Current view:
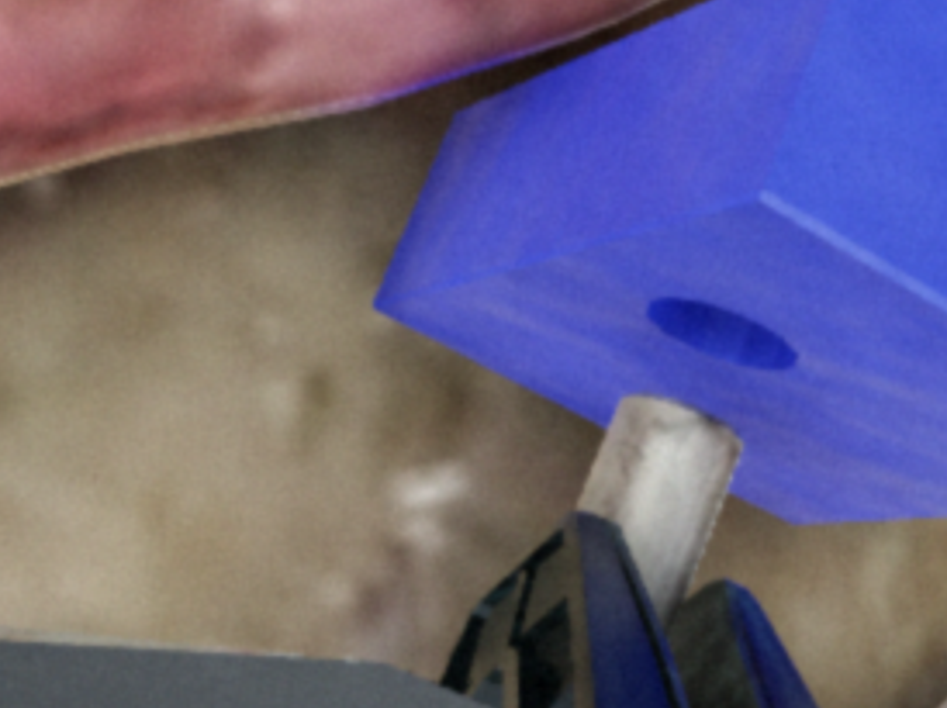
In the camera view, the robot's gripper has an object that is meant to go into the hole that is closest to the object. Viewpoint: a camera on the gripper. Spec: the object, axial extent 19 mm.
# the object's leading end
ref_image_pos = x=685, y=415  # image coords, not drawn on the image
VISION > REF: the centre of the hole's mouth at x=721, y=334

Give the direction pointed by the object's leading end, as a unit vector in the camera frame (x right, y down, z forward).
[0.34, -0.89, 0.29]
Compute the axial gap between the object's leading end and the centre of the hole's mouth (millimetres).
5.3
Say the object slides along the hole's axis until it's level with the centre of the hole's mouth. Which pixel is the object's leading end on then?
x=709, y=351
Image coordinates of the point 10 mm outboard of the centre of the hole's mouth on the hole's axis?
x=675, y=459
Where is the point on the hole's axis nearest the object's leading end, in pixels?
x=696, y=400
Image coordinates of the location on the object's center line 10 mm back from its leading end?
x=636, y=540
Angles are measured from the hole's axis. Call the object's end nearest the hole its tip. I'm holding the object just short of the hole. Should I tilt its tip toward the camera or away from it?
Away from the camera.
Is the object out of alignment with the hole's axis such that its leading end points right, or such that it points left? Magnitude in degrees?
1° right
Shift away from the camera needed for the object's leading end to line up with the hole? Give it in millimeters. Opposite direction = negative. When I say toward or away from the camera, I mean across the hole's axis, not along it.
-4.9
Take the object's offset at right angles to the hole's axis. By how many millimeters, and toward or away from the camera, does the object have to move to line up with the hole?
4.9 mm toward the camera.
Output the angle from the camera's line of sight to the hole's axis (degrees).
72
